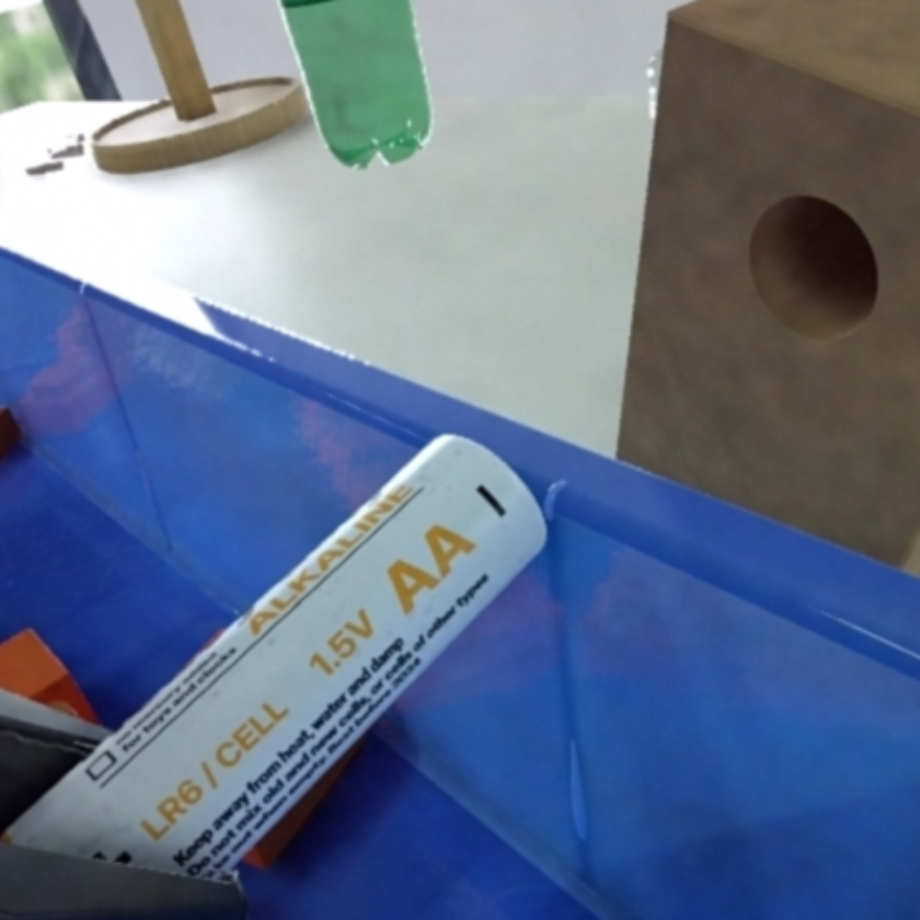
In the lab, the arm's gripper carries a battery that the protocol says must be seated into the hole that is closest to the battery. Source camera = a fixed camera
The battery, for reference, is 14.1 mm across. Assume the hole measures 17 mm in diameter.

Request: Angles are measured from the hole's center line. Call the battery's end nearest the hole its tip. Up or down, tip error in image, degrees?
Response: Up 11°
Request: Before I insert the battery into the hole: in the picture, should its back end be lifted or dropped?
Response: Lifted
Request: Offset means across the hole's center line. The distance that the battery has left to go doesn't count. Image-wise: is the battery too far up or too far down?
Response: Too far down
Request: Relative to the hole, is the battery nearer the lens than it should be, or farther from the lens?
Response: Farther
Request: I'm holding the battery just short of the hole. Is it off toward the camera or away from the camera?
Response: It's off away from the camera.
